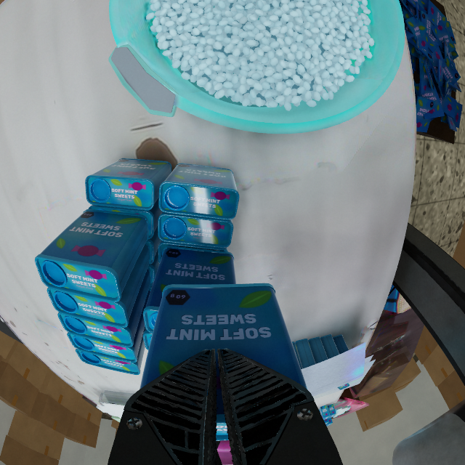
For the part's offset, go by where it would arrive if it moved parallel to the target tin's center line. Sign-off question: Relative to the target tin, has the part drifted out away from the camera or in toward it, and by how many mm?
Out away from the camera, 6.1 mm
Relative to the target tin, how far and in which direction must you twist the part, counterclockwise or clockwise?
Twist it 8° clockwise.
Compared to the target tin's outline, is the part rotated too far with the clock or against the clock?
against
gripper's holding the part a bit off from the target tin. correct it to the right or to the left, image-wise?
to the left
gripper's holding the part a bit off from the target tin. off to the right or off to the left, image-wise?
to the right
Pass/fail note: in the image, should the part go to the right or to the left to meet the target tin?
To the left
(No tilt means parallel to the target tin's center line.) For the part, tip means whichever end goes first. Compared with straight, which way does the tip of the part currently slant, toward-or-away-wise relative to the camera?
Away from the camera
